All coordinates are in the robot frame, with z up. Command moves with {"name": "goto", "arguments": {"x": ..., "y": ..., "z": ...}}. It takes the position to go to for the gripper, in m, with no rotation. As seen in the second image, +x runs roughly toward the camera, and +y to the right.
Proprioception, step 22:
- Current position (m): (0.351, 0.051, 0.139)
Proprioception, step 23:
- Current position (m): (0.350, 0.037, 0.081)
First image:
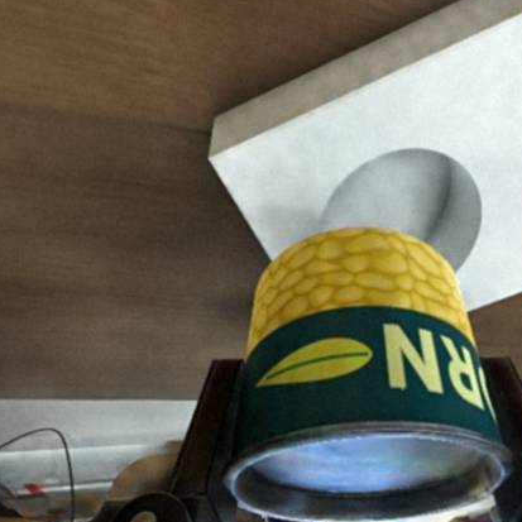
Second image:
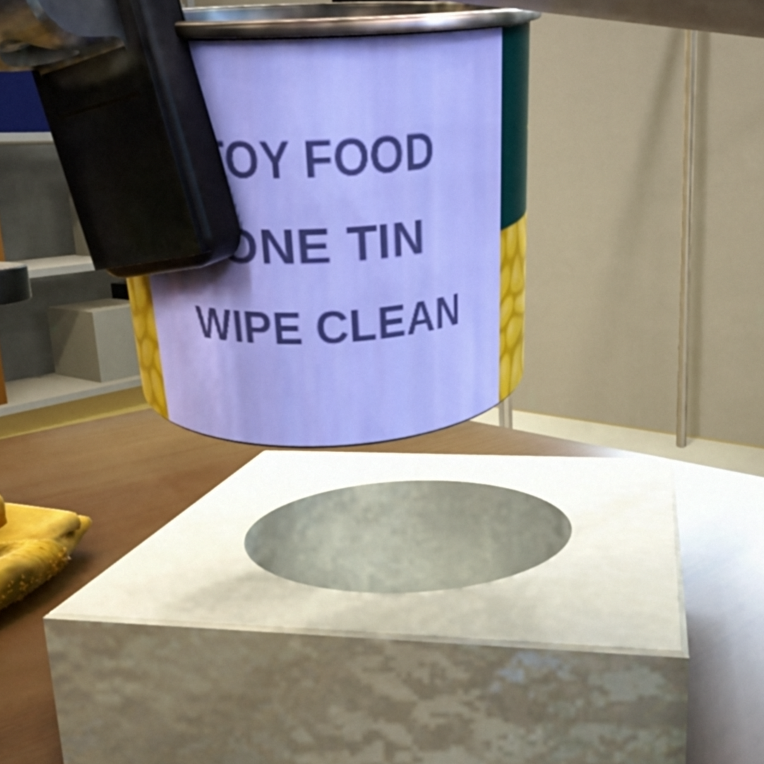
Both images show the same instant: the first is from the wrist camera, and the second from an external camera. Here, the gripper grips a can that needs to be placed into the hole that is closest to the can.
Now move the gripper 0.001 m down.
{"name": "goto", "arguments": {"x": 0.350, "y": 0.037, "z": 0.080}}
